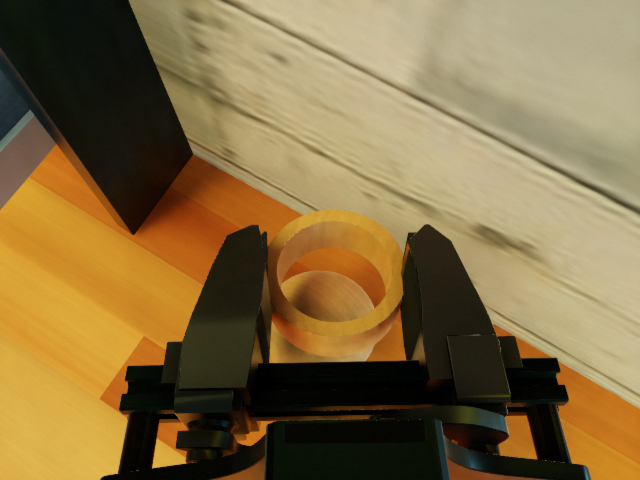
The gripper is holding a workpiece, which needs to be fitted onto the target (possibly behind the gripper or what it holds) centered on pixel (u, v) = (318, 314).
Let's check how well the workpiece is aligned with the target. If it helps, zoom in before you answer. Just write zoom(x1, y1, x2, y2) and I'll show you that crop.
zoom(200, 190, 400, 390)
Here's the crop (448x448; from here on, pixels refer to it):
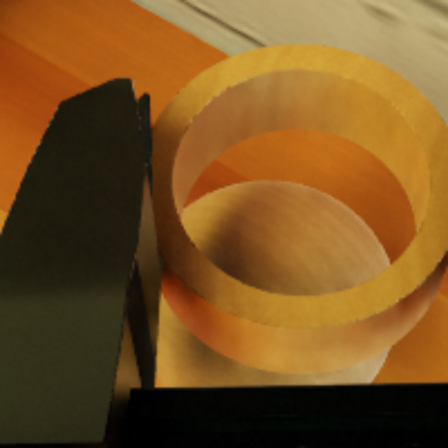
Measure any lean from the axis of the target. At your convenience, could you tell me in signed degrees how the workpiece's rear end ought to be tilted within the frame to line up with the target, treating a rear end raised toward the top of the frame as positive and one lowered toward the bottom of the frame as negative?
-13°
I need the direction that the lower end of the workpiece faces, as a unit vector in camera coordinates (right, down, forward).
[0.00, 0.53, 0.85]
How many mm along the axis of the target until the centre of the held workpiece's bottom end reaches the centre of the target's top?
Hard to tell from nearly end-on: about 11 to 30 mm. A look from the side would help.
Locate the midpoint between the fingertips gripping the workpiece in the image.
x=300, y=113
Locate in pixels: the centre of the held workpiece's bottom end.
x=298, y=230
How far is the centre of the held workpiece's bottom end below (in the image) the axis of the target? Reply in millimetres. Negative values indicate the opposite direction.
-4
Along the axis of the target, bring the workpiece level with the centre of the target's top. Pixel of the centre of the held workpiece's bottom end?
x=293, y=254
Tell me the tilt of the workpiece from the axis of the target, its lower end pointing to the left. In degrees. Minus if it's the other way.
-1
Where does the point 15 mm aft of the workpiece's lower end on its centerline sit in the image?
x=300, y=177
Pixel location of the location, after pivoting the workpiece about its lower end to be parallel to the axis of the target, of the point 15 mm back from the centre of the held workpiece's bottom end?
x=302, y=203
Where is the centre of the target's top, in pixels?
x=266, y=279
